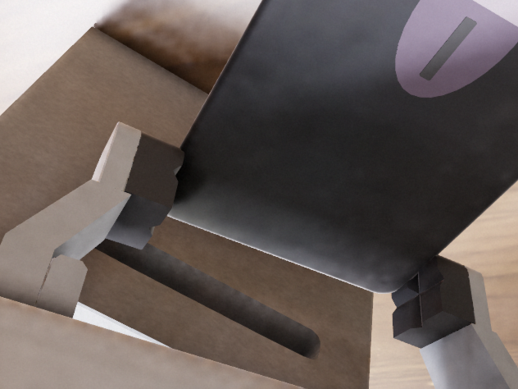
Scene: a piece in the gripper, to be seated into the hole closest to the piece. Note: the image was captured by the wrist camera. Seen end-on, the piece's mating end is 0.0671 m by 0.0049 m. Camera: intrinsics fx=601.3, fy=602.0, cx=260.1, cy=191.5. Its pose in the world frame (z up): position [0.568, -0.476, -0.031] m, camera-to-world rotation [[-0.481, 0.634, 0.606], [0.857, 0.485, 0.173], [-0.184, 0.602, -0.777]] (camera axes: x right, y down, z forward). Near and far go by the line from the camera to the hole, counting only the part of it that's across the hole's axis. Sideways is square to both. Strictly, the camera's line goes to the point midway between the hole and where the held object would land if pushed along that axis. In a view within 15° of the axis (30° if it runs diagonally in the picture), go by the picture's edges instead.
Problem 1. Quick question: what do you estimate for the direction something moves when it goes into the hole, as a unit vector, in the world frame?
[1.00, 0.00, 0.00]
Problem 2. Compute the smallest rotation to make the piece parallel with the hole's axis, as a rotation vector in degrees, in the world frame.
[0, 1, -1]
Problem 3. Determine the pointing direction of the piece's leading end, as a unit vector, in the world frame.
[1.00, 0.02, 0.02]
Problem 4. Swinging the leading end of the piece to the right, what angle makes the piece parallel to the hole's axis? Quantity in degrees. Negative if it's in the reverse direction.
-1
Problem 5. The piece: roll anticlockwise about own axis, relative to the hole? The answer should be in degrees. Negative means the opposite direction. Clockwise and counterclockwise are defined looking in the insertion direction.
11
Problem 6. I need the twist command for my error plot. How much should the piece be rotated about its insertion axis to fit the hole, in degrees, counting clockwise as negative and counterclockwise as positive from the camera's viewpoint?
-11°
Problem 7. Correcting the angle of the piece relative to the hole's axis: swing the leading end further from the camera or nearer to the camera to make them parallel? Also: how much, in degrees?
1° further
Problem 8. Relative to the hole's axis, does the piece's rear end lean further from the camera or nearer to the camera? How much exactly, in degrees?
1° further
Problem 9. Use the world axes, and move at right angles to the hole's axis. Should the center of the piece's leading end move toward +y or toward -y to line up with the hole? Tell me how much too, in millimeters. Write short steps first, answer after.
Move to the right ≈ -8.4 mm, along [0.00, 0.96, 0.29]
Move further from the camera ≈ -2.6 mm, along [0.00, 0.29, -0.96]
y: -8.4 × 0.96 + -2.6 × 0.29 = -8.8 mm
=> 8.8 mm -y
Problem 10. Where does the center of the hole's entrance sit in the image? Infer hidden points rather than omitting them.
(204, 289)
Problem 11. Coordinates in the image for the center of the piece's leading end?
(277, 253)
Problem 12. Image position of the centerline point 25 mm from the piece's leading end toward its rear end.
(333, 185)
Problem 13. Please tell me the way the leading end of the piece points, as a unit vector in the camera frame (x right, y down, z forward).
[-0.47, 0.66, 0.59]
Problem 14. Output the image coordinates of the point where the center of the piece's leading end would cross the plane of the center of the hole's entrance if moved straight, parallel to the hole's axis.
(233, 304)
